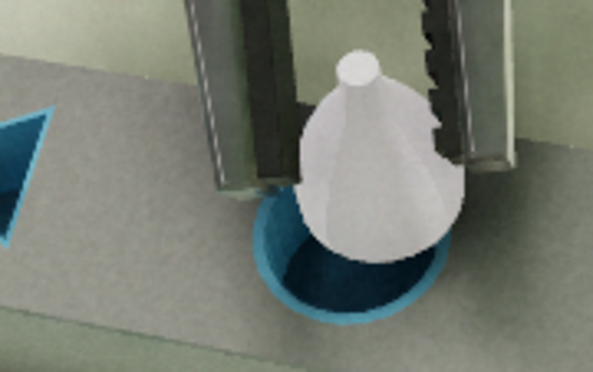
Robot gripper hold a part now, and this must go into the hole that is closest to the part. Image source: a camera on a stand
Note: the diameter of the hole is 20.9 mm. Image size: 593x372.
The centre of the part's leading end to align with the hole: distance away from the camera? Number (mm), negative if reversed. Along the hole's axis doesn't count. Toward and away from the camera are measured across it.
-3
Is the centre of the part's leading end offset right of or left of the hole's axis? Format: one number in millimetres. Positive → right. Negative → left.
5
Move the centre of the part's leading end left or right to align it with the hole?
left
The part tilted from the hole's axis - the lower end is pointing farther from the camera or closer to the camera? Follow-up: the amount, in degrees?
closer, 4°
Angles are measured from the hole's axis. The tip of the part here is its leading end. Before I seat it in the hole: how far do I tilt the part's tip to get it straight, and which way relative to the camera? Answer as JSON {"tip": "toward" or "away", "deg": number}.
{"tip": "away", "deg": 4}
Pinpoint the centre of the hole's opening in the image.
[351, 233]
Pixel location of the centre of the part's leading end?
[381, 191]
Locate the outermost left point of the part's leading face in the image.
[300, 210]
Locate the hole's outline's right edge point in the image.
[438, 213]
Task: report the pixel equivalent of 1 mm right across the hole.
8.4
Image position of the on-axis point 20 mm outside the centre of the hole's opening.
[332, 154]
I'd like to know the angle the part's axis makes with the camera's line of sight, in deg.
32°
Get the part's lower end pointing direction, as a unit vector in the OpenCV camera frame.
[0.21, 0.46, 0.86]
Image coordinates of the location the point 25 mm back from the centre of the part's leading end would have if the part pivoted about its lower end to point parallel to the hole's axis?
[359, 87]
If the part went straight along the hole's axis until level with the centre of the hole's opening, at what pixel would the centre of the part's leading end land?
[383, 202]
